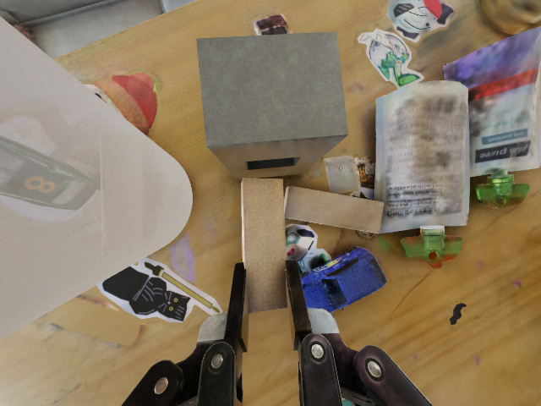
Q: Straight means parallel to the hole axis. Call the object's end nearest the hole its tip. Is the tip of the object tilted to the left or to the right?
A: The tip is tilted to the right.
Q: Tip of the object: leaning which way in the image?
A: Right
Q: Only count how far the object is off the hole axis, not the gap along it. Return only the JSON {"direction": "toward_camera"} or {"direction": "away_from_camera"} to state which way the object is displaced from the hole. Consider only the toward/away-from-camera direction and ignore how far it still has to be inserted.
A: {"direction": "away_from_camera"}
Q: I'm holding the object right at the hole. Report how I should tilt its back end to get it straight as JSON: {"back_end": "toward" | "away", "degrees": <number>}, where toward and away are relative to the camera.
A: {"back_end": "away", "degrees": 4}
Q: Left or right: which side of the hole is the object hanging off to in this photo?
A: left
